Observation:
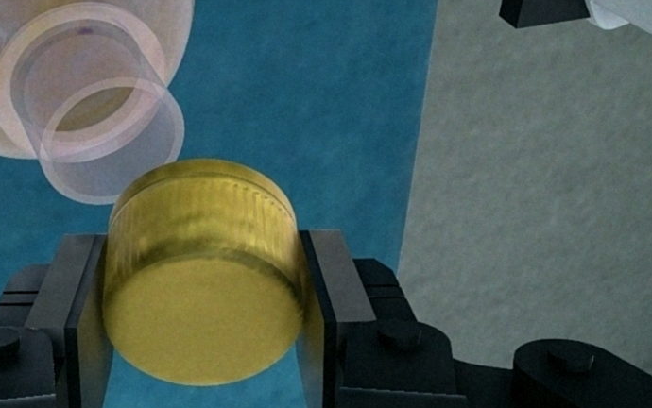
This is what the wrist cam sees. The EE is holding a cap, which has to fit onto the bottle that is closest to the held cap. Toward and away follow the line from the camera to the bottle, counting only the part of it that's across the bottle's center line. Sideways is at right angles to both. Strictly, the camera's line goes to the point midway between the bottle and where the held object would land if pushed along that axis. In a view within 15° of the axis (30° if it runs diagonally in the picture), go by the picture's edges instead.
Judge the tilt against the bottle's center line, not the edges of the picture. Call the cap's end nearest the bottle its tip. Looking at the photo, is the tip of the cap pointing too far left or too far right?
It's pointing too far right.
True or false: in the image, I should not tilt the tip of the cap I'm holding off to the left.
False
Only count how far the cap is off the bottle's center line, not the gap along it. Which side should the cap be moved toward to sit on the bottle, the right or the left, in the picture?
left
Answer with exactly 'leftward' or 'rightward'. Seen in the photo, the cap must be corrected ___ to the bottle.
leftward
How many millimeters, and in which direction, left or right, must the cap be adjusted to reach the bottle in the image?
5.3 mm, left
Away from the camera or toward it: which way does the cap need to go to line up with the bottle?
toward
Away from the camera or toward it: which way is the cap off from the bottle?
away
